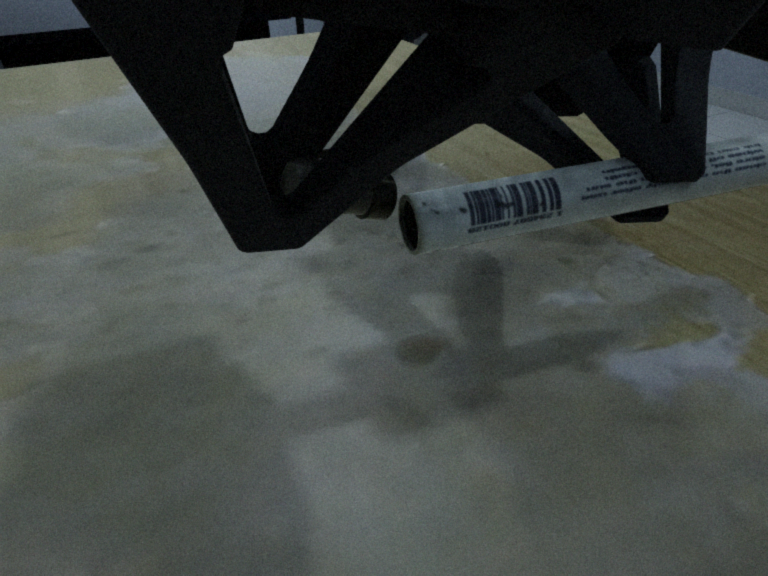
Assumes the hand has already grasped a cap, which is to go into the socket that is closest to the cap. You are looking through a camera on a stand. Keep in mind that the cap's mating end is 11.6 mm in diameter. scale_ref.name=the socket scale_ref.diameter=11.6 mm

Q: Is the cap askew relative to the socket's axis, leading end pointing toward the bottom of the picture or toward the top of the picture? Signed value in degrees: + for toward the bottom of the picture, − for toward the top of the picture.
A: 12
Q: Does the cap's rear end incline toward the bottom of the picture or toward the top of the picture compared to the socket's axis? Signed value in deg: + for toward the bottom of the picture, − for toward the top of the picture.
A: -12
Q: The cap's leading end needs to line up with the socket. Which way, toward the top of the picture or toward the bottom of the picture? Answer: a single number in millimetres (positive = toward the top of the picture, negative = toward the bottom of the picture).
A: -8
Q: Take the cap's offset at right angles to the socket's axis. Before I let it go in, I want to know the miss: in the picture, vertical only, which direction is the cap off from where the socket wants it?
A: Up
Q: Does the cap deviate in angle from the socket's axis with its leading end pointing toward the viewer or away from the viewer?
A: away
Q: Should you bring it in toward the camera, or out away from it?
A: In toward the camera
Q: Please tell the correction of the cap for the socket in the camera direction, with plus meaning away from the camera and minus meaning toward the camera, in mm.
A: -6 mm
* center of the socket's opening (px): (408, 225)
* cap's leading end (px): (384, 196)
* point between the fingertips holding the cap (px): (262, 220)
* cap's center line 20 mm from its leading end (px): (309, 189)
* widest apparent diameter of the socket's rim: 51 px
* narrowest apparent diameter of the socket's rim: 16 px
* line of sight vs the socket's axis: 72 degrees
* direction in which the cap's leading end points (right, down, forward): [0.84, -0.02, 0.55]
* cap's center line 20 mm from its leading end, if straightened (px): (303, 210)
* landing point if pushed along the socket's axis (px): (395, 194)
